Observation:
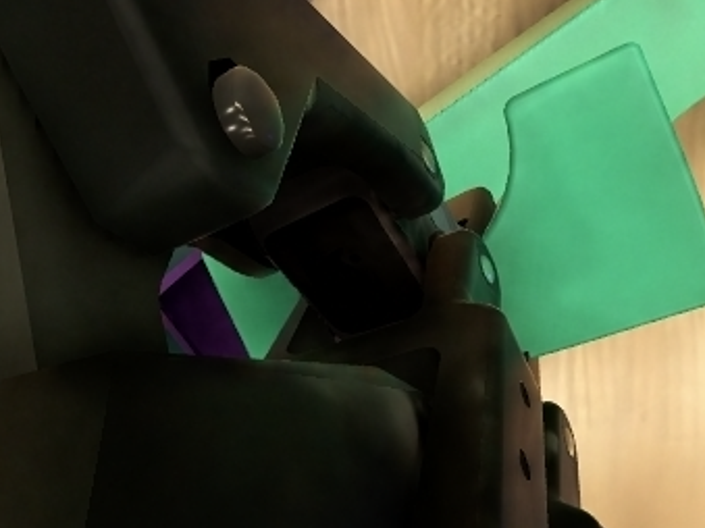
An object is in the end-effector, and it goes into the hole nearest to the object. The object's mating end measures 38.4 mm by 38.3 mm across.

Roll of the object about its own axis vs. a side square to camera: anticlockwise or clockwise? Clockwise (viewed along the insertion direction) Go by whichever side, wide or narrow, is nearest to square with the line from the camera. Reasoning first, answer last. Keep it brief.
Across its leading end, its midline runs from (236, 231) to (311, 391)
Square to the camera, that would run from (242, 229) to (306, 395)
So it's rolled about 8° anticlockwise
Answer: anticlockwise
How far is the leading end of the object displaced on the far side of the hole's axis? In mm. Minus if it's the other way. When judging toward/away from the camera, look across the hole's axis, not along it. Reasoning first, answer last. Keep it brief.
Leading end at (274, 312), hole at (245, 334)
Gap along the axis ≈ 13.7 mm
Pushed straight in, it lands at (228, 341)
Its miss has a component of 18.2 px nearer to the camera
Scale that way ≈ 2.41 px/mm
Offset = 18.2 / 2.41 = 7.6 mm
Answer: -7.6
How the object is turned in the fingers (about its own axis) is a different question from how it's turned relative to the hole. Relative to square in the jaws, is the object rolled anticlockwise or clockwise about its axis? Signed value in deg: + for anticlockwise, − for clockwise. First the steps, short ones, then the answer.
Across its leading end, its midline runs from (236, 231) to (311, 391)
Square in the fingers, that would run from (230, 236) to (315, 383)
So it's rolled about 10° clockwise
Answer: -10
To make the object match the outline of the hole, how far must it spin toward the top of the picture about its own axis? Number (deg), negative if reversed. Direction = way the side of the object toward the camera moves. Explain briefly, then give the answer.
Across its leading end, its midline runs from (236, 231) to (311, 391)
Matched to the hole, that would run from (231, 234) to (314, 385)
So it's rolled about 8° toward the top of the picture
Answer: -8
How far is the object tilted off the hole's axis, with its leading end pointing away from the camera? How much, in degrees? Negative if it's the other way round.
-1
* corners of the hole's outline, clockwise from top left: (153, 300), (224, 238), (316, 359), (269, 448)
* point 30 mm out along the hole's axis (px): (349, 270)
